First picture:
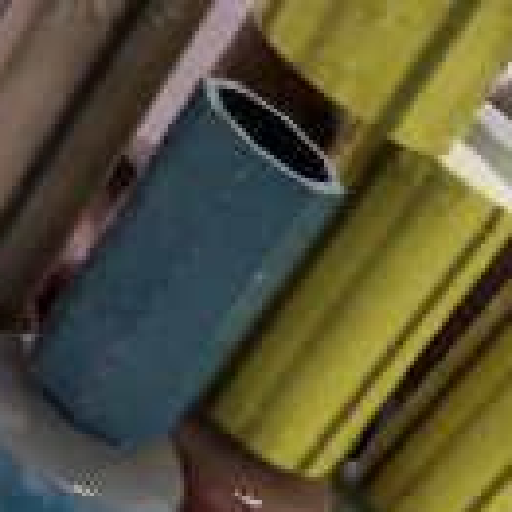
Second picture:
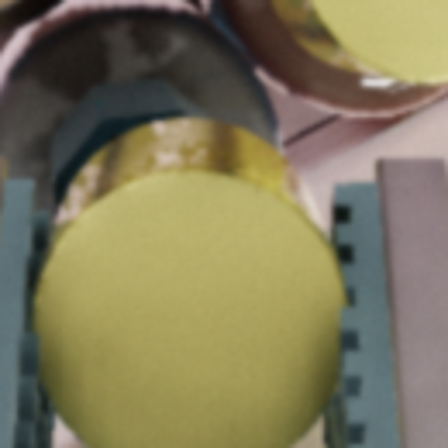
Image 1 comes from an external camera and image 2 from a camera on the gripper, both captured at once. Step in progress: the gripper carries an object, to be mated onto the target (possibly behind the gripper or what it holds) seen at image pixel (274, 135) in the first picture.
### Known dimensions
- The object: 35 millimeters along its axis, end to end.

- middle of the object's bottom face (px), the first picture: (352, 83)
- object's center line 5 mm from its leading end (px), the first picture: (384, 32)
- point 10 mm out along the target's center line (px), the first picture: (340, 40)
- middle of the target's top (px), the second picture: (151, 209)
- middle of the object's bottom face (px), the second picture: (188, 252)
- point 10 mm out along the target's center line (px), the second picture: (157, 226)
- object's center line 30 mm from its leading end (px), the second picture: (190, 314)
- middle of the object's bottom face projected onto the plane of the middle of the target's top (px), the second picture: (181, 237)
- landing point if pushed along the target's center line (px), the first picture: (297, 160)
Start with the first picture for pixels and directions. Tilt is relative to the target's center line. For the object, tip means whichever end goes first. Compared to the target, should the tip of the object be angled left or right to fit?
Left.
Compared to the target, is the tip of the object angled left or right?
Right.
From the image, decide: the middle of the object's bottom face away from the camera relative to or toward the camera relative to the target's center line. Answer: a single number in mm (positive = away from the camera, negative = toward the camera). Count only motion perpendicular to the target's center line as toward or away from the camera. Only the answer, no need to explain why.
-2
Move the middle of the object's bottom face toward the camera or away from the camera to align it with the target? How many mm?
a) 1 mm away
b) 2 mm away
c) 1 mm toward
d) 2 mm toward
b
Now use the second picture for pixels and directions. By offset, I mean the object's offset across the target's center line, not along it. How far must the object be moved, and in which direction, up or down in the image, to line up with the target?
2 mm up
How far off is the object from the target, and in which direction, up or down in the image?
2 mm down
